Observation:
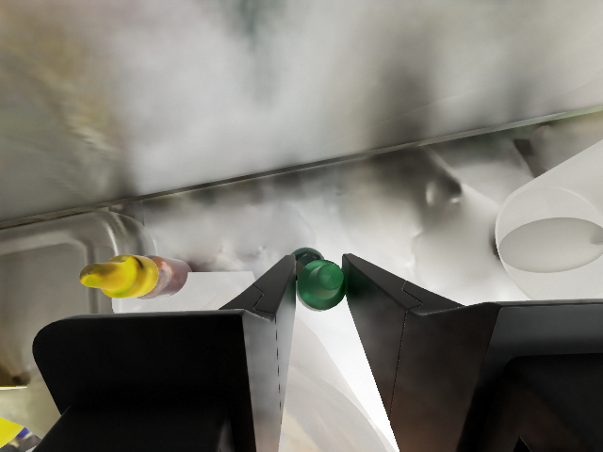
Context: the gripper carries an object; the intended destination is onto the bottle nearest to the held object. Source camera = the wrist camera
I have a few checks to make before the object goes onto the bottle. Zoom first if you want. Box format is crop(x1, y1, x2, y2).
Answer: crop(250, 220, 380, 350)
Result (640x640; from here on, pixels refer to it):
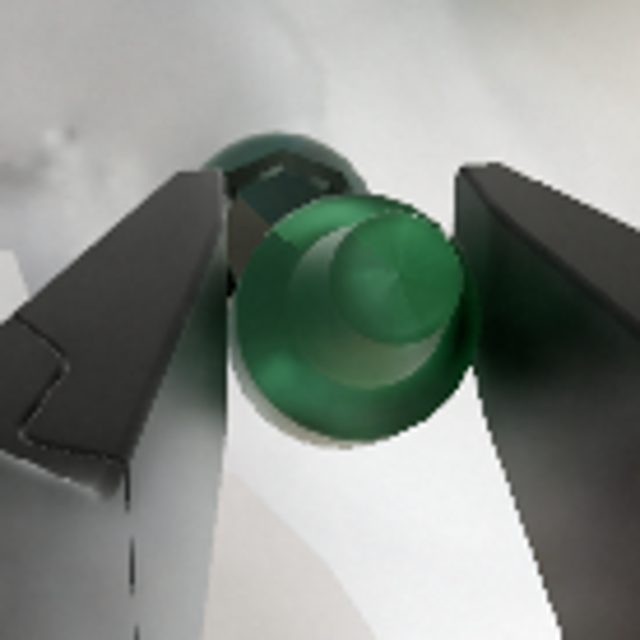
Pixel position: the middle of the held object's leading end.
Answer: (339, 331)
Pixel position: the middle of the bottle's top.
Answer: (283, 232)
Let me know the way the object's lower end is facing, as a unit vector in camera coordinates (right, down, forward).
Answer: [-0.02, 0.37, 0.93]
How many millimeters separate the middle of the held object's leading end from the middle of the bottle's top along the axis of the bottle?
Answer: Unclear from nearly end-on: probably 2 to 15 mm. A side view would settle it.
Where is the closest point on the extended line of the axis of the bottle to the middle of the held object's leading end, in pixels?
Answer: (284, 231)
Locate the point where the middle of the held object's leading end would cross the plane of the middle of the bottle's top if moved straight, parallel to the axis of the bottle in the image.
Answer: (335, 328)
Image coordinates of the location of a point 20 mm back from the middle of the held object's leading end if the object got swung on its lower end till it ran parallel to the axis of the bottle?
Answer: (356, 347)
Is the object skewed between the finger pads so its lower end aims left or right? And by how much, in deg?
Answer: 0 degrees
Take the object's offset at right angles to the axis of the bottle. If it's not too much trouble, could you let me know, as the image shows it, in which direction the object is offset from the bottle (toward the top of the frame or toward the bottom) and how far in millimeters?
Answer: Toward the bottom of the frame, 8.8 mm
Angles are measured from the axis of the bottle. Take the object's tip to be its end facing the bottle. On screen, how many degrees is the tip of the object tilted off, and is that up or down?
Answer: 11°, down
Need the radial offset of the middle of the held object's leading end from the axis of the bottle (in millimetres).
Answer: 10.1
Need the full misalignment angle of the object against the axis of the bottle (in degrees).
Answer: 11
